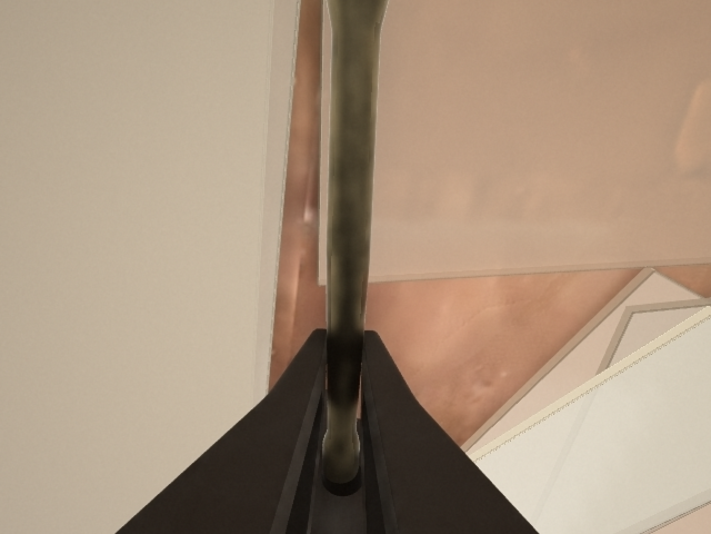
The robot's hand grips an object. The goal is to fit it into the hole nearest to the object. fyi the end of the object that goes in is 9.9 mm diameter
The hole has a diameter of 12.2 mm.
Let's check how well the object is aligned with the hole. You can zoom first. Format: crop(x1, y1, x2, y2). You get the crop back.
crop(230, 360, 400, 530)
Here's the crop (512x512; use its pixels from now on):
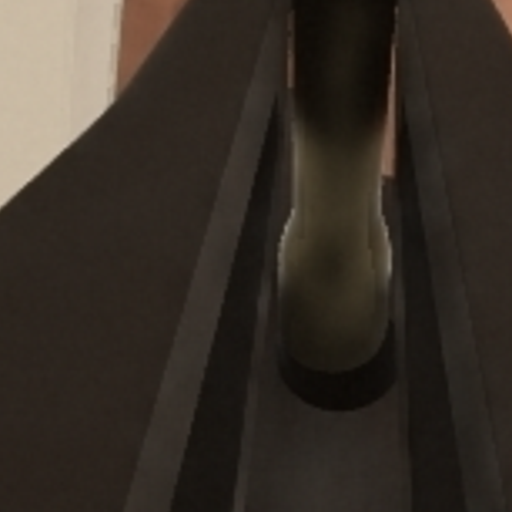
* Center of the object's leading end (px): (332, 331)
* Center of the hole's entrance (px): (338, 350)
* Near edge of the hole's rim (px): (333, 411)
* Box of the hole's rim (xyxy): [274, 293, 403, 411]
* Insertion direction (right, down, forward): [-0.07, 0.88, 0.48]
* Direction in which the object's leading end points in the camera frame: [-0.04, 0.93, 0.37]
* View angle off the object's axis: 43°

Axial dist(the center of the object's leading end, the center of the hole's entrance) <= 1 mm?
No
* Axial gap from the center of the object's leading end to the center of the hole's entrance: 5.0 mm
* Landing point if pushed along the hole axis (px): (329, 366)

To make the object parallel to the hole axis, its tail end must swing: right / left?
Right

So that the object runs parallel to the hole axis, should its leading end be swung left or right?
Left

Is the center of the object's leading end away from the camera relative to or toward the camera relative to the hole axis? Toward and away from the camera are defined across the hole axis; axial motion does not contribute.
Toward

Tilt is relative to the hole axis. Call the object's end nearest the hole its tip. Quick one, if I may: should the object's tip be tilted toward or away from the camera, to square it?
Away

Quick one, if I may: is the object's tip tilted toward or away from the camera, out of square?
Toward
